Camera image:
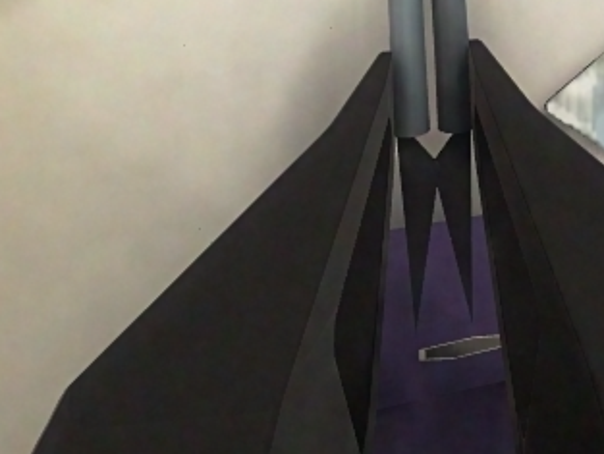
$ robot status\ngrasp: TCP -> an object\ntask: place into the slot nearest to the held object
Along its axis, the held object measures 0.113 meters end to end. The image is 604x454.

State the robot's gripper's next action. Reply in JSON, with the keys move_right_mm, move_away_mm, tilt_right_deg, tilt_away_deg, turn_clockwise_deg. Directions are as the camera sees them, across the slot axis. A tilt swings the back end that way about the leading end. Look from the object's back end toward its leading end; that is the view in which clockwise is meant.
{"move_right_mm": 4.3, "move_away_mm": -2.4, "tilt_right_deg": 0, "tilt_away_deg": -2, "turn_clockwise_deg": 0}
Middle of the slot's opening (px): (464, 347)
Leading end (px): (444, 327)
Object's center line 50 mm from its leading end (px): (432, 94)
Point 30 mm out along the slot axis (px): (455, 200)
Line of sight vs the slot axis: 53.7°
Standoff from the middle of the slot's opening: 2.6 mm
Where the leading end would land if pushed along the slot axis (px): (445, 340)
